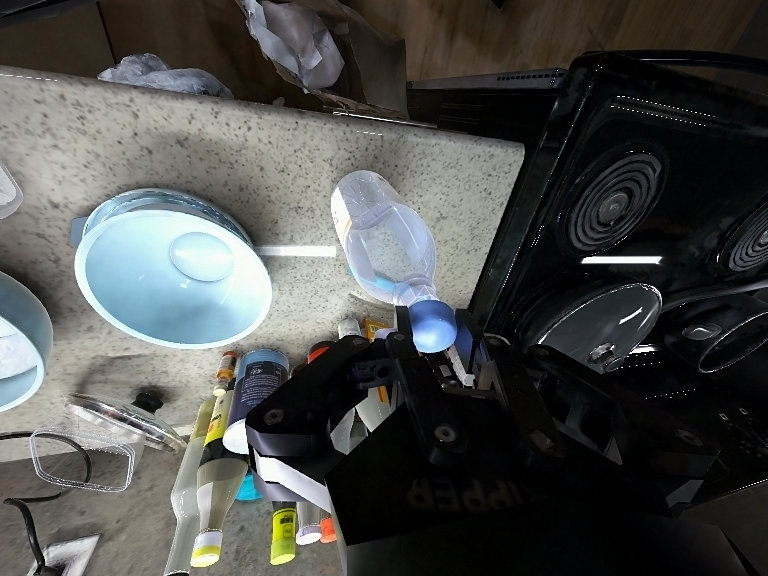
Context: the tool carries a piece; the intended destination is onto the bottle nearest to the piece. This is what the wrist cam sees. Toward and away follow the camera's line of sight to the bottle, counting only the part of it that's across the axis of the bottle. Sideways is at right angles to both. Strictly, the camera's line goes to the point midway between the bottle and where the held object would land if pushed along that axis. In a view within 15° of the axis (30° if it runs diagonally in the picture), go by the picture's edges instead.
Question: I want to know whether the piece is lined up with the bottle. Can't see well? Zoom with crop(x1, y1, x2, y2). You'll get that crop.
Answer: crop(380, 260, 480, 360)
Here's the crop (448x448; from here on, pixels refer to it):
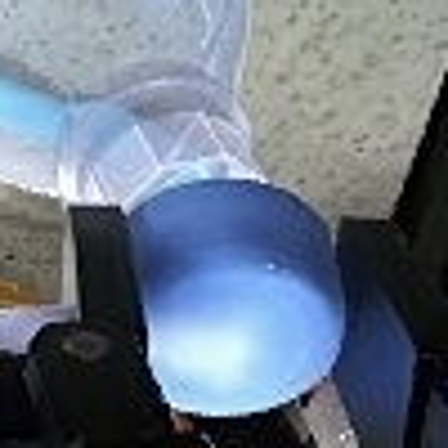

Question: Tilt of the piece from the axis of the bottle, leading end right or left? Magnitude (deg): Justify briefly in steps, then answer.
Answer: Leading end at (217, 264)
10 mm back along its center line: (225, 315)
If it were straight, that would be at (244, 312)
The difference has a component of 18.3 px left
At about 7.46 px/mm, that's 18.3 / 7.46 = 2.5 mm
Its rear end leans asin(2.5 / 10) = 14° that way, so its leading end points right
So: Right, 14 deg

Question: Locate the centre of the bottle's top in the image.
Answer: (189, 225)

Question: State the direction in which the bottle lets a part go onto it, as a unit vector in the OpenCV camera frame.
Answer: [-0.24, -0.56, 0.80]

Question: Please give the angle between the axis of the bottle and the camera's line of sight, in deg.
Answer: 45 deg

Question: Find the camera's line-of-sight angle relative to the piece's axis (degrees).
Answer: 44 deg

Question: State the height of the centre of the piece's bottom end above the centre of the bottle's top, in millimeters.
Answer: 12.6 mm

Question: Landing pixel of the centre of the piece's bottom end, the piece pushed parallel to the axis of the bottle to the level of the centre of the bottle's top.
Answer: (186, 209)
